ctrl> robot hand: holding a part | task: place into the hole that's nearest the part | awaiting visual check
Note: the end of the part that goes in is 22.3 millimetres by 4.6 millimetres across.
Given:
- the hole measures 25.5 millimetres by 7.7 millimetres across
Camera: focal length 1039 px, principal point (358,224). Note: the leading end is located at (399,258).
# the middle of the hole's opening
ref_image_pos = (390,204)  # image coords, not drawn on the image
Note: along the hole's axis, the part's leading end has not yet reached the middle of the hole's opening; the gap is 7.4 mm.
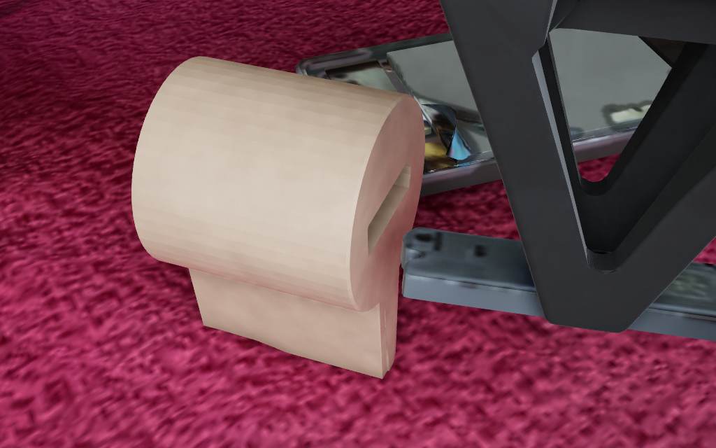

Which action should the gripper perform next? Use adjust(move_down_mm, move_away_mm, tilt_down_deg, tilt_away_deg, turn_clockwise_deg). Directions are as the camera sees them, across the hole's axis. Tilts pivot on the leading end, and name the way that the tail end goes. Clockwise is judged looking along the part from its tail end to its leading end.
adjust(-10.0, 11.2, 6, -13, -14)
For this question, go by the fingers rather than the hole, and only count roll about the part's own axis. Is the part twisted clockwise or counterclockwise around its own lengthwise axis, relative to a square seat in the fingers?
clockwise
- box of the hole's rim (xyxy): [367, 160, 410, 257]
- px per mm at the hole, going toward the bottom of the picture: 4.9
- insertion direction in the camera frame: [-0.93, -0.21, 0.30]
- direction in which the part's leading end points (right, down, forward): [-0.99, -0.13, 0.08]
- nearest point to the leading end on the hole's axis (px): (424,212)
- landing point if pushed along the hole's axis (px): (363,250)
